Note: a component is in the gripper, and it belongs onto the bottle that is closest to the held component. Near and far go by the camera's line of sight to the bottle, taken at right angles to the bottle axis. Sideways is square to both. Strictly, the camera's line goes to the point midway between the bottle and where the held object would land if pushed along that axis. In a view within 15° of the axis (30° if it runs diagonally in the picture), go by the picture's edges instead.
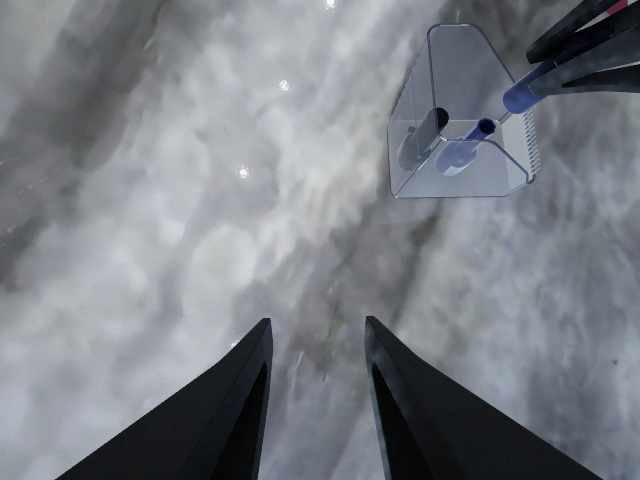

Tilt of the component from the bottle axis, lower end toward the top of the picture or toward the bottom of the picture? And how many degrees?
Up, 6°

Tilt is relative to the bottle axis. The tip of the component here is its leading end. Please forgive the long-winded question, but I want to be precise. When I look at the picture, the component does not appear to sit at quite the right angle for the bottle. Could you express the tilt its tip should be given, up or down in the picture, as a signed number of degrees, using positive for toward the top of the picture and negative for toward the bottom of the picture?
-6°

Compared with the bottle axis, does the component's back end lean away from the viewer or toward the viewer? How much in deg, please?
Away, 1°

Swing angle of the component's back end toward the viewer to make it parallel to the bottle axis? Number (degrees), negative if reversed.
1

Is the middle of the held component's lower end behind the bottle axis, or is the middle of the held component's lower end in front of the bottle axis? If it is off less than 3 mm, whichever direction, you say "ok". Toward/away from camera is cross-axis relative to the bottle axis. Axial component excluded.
ok

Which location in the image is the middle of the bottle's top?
x=486, y=126

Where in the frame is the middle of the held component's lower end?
x=515, y=100

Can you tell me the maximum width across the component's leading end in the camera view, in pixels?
28 px

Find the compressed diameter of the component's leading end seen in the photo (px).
25 px

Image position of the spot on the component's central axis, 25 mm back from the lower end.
x=544, y=79

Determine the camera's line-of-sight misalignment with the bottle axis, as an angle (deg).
40°

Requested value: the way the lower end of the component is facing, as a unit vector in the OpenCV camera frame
[-0.11, 0.10, 0.99]

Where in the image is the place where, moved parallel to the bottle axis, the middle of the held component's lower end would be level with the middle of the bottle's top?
x=488, y=126

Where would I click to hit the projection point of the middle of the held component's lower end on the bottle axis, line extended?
x=513, y=100

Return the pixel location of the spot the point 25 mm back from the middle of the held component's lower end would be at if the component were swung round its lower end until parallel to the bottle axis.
x=541, y=76

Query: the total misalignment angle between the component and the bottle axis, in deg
7°
